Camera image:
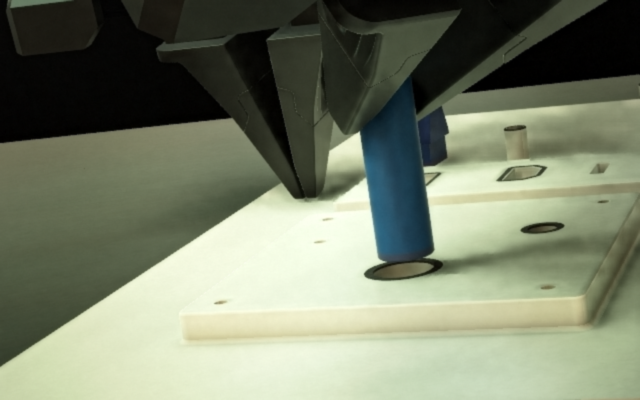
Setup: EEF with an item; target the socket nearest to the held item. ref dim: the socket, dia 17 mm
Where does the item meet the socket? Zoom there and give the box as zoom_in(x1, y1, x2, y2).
zoom_in(250, 40, 550, 340)
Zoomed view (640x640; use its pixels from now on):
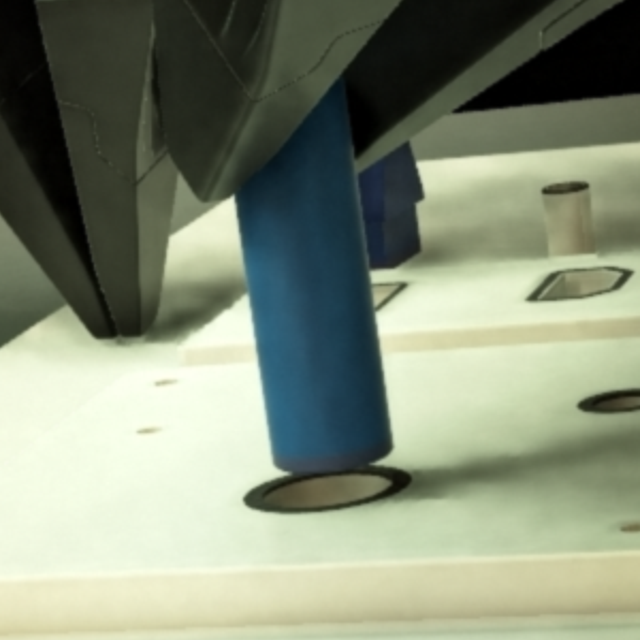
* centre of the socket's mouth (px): (327, 488)
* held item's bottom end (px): (333, 458)
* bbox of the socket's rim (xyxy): [262, 470, 392, 507]
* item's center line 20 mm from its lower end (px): (312, 306)
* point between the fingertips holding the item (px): (254, 172)
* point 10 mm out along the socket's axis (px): (316, 414)
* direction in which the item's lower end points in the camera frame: [0.15, 0.97, 0.19]
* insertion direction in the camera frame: [0.14, 0.97, 0.20]

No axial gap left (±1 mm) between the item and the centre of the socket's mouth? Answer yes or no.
no
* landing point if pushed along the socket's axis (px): (338, 494)

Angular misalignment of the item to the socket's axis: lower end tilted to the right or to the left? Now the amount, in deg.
0 degrees

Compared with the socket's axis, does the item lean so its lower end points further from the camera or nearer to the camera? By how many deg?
0 degrees

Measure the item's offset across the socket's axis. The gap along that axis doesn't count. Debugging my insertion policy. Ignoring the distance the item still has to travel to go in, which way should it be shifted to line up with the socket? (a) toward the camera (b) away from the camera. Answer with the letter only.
b

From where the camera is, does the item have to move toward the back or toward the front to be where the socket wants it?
back
